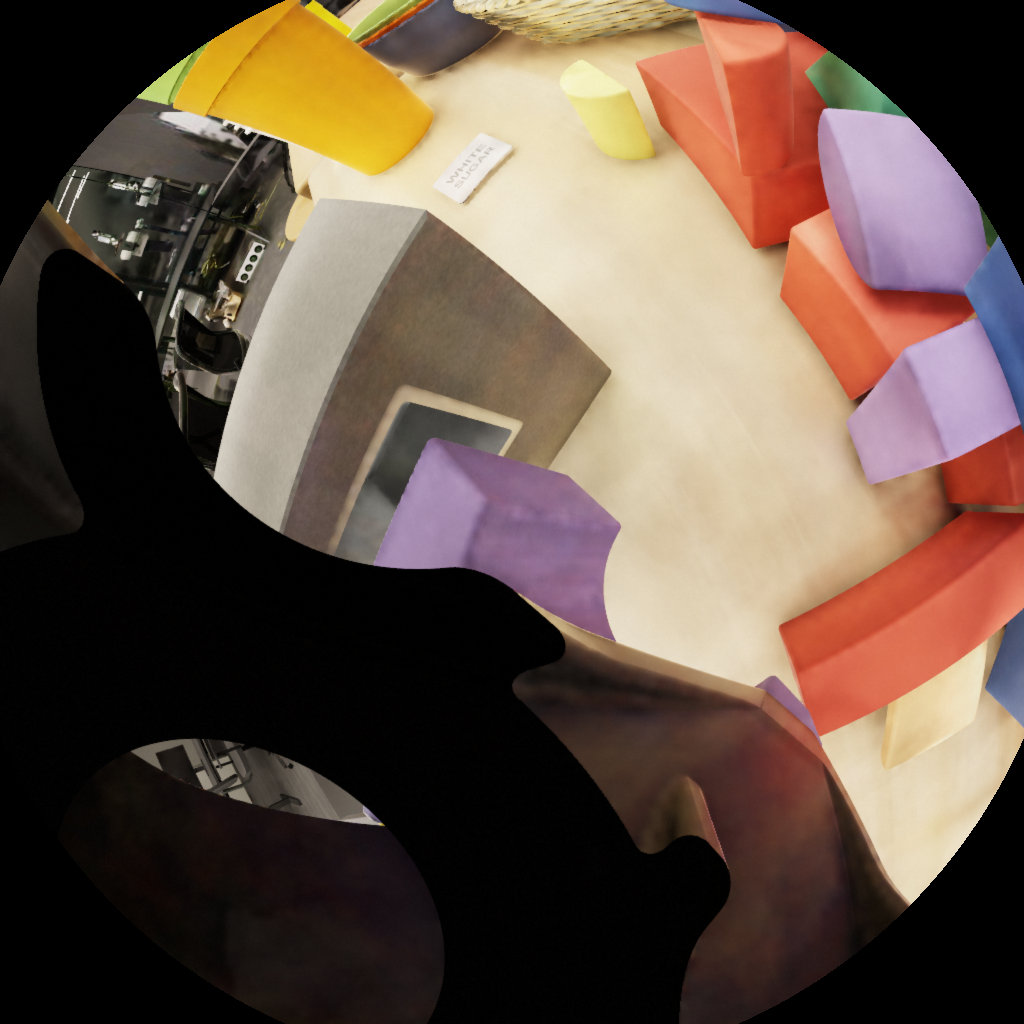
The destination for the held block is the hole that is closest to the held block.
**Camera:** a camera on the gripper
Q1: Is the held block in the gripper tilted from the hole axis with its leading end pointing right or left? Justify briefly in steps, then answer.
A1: Leading end at [462, 538]
10 mm back along its center line: [486, 572]
If it were straight, that would be at [495, 571]
The difference has a component of 7.0 px left
At about 5.17 px/mm, that's 7.0 / 5.17 = 1.4 mm
Its rear end leans asin(1.4 / 10) = 8° that way, so its leading end points right
Final answer: Right
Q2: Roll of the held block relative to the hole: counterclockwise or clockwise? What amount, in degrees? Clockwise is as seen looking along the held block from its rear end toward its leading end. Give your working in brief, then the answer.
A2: Across its leading end, its midline runs from [426, 604] to [509, 455]
Matched to the hole, that would run from [423, 604] to [513, 456]
So it's rolled about 3° counterclockwise
Final answer: Counterclockwise, 3°
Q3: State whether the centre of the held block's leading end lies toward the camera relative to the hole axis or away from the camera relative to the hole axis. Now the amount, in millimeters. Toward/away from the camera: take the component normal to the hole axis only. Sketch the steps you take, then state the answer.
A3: Leading end at [462, 538], hole at [423, 496]
Gap along the axis ≈ 15.0 mm
Pushed straight in, it lands at [420, 494]
Its miss has a component of 3.8 px toward the camera
Scale that way ≈ 2.45 px/mm
Offset = 3.8 / 2.45 = 1.6 mm
Final answer: Toward, 1.6 mm
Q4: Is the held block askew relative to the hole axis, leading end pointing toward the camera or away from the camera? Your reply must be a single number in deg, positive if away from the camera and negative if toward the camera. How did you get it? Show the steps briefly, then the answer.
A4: If it were straight, the held block would be seen about 65° from end-on
It's seen about 51° from end-on
Its rear end leans 65 - 51 = 14° toward the camera, so its leading end points away from the camera
Final answer: 14
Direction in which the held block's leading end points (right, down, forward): [-0.52, -0.60, 0.61]
